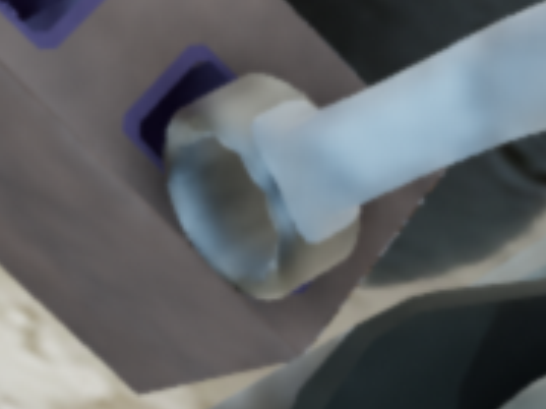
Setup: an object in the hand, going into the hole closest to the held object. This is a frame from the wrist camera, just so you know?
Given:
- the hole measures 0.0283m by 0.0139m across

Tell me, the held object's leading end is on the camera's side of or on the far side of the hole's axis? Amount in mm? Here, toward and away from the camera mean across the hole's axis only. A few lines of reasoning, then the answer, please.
Leading end at (213, 202), hole at (246, 168)
Gap along the axis ≈ 0.6 mm
Pushed straight in, it lands at (211, 202)
Its miss has a component of 43.6 px towards the camera
Scale that way ≈ 7.44 px/mm
Offset = 43.6 / 7.44 = 5.9 mm
Answer: 5.9 mm to the camera's side

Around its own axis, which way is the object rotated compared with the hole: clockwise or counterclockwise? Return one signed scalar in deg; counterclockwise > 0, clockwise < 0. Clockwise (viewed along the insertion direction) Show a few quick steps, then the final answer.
Across its leading end, its midline runs from (193, 159) to (234, 244)
Matched to the hole, that would run from (180, 169) to (246, 234)
So it's rolled about 20° clockwise
Answer: -20

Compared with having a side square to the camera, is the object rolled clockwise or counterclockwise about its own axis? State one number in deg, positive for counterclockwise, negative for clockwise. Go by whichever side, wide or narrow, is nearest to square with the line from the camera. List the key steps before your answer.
Across its leading end, its midline runs from (193, 159) to (234, 244)
Square to the camera, that would run from (199, 156) to (227, 247)
So it's rolled about 9° counterclockwise
Answer: 9

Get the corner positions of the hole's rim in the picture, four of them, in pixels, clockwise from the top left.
(204, 53), (353, 204), (288, 285), (132, 130)

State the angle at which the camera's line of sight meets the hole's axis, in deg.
28

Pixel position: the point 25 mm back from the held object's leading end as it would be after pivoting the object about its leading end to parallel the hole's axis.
(309, 168)
